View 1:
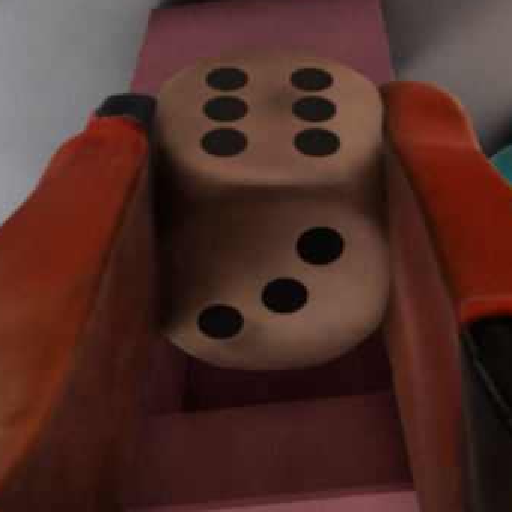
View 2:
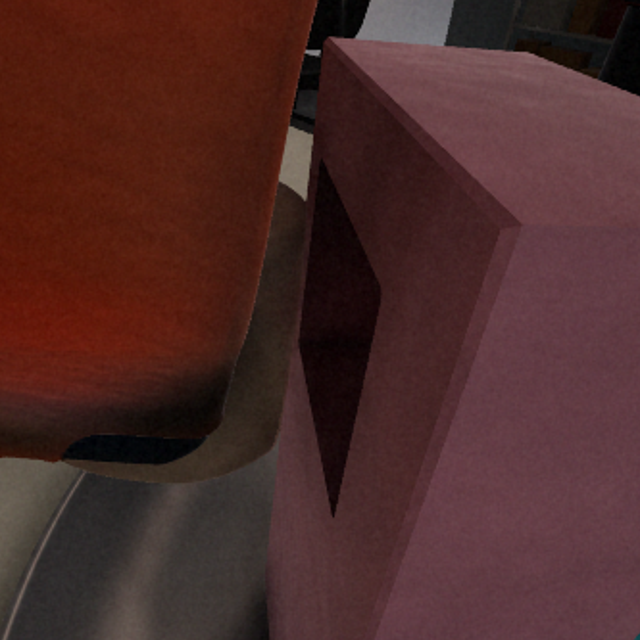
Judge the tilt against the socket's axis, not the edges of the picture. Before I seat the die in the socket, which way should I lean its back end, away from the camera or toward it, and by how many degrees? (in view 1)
Away from the camera, by 3.6 degrees.

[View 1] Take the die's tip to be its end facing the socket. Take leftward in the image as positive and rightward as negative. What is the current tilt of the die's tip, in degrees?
9.1°

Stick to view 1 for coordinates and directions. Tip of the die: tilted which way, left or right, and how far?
9.1° to the left
